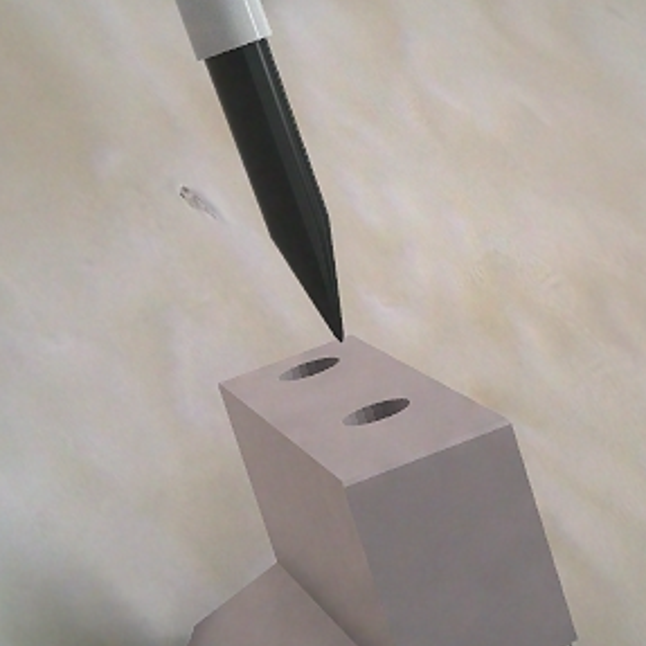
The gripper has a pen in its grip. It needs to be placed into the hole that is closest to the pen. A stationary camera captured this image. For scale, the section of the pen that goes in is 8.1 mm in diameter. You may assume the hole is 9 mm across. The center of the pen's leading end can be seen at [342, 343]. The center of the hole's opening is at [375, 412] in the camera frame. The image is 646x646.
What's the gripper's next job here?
Tilt the pen's tail end 2 degrees to the right and 4 degrees nearer to the camera, pivoting on its leading end. Move the pen 1.4 mm to the right and 9.3 mm nearer to the camera. Then push it straight in.
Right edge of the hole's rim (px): [410, 401]
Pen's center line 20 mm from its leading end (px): [288, 196]
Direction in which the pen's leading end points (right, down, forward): [0.33, 0.93, 0.15]
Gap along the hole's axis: 7.8 mm
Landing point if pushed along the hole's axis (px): [360, 399]
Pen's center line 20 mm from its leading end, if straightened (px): [294, 196]
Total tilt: 4 degrees
